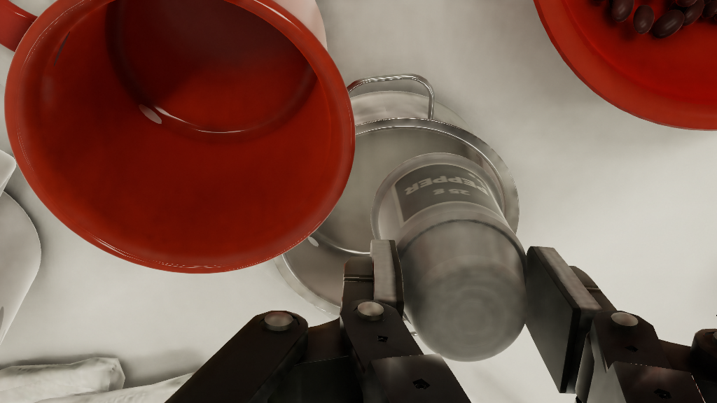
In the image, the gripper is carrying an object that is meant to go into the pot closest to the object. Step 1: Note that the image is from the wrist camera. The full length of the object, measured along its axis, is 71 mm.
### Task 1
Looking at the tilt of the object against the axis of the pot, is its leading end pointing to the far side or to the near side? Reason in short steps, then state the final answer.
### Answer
Leading end at [436, 214]
50 mm back along its center line: [458, 279]
If it were straight, that would be at [469, 315]
The difference has a component of 32.8 px to the near side
At about 2.55 px/mm, that's 32.8 / 2.55 = 12.9 mm
Its tail end leans asin(12.9 / 50) = 15° that way, so its leading end points to the far side
Answer: far side
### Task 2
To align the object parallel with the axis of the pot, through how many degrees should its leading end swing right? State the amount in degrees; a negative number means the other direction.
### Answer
-1
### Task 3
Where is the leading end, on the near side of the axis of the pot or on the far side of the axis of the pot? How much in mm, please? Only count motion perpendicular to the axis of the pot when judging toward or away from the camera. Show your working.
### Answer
Leading end at [436, 214], pot at [395, 231]
Gap along the axis ≈ 15.7 mm
Pushed straight in, it lands at [428, 190]
Its miss has a component of 30.7 px to the near side
Scale that way ≈ 2.11 px/mm
Offset = 30.7 / 2.11 = 14.5 mm
Answer: 14.5 mm to the near side
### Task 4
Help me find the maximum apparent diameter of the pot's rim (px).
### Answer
233
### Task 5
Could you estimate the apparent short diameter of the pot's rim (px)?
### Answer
185
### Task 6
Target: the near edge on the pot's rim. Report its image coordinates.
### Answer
[365, 133]
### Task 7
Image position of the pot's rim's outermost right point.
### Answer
[509, 200]
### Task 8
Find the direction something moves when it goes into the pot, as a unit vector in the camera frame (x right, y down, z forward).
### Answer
[-0.09, -0.56, 0.83]
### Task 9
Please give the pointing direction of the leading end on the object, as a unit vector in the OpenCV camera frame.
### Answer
[-0.01, -0.34, 0.94]
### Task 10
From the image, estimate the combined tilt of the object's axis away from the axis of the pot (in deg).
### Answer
15
